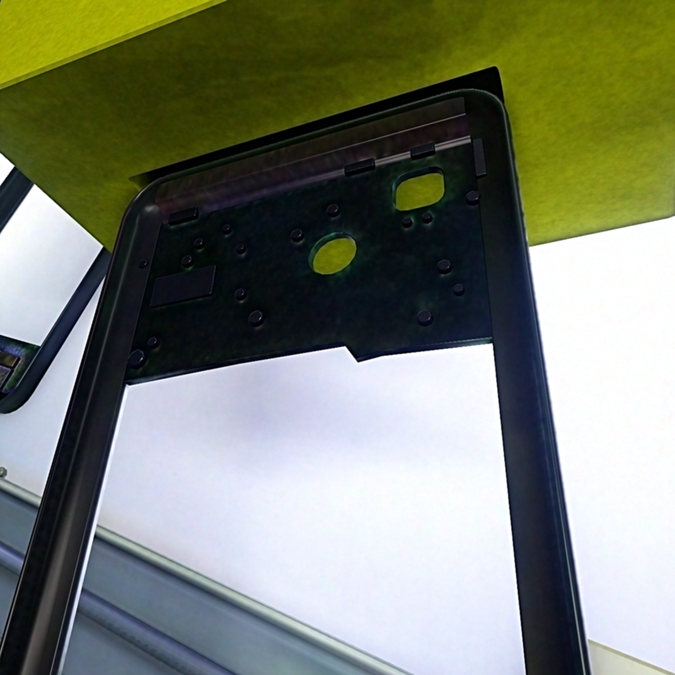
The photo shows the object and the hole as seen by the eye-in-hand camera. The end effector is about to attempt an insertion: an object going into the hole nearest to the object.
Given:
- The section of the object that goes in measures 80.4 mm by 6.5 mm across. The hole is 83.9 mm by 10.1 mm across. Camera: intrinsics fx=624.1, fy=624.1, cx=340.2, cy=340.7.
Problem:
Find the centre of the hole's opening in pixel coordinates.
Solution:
(302, 145)
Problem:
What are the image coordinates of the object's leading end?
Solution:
(302, 146)
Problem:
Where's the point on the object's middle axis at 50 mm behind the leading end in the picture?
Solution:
(281, 364)
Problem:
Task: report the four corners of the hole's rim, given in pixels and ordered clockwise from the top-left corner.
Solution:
(126, 178), (497, 64), (506, 107), (153, 206)
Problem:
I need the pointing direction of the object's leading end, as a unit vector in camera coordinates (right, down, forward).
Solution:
[0.04, -0.86, 0.51]
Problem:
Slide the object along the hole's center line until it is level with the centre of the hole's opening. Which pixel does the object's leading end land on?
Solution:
(304, 126)
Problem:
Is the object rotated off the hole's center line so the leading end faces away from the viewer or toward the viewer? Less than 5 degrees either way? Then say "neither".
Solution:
neither
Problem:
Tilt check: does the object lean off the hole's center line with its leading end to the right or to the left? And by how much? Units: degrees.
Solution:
Right, 0.6 degrees
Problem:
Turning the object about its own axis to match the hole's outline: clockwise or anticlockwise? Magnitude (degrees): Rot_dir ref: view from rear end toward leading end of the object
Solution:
Clockwise, 0.3 degrees
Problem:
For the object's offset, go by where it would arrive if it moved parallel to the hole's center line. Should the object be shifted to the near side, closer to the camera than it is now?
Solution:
No
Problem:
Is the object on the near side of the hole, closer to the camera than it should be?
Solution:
Yes
